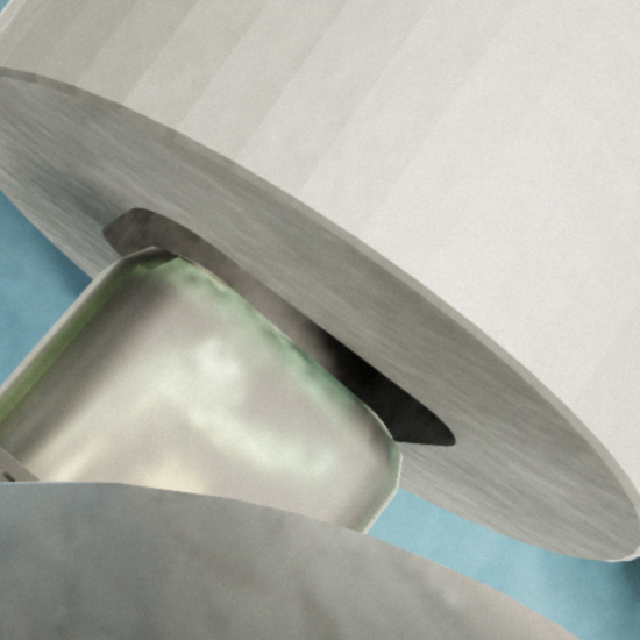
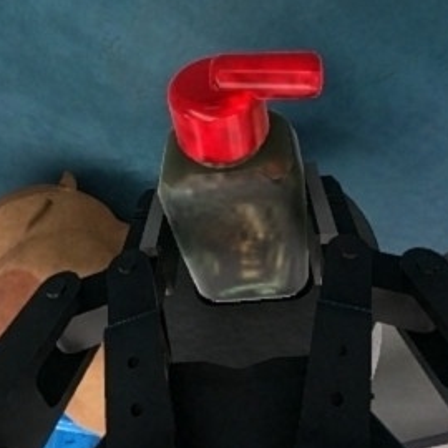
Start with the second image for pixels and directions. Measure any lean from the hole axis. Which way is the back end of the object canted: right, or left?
It's canted right.
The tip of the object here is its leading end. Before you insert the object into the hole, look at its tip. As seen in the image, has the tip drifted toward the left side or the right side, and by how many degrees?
The left side, 4.3 degrees
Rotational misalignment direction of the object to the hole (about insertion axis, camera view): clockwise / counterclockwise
counterclockwise
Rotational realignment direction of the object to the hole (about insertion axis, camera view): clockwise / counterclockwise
clockwise
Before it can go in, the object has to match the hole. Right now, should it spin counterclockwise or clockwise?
clockwise
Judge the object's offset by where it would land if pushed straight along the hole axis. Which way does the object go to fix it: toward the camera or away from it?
Away from the camera, 3.7 mm.
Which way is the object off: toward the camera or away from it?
Toward the camera, 3.7 mm.
